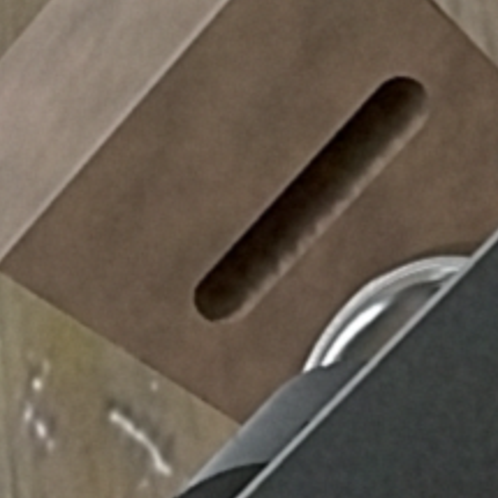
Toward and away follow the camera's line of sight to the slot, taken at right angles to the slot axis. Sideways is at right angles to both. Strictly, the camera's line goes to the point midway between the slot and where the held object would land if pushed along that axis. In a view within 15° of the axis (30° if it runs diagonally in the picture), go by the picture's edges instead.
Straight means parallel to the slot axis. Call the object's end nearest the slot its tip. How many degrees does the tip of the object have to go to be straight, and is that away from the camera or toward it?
8°, away from the camera
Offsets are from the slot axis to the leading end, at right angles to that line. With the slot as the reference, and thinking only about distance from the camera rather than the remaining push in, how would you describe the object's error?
Further from the camera than the target
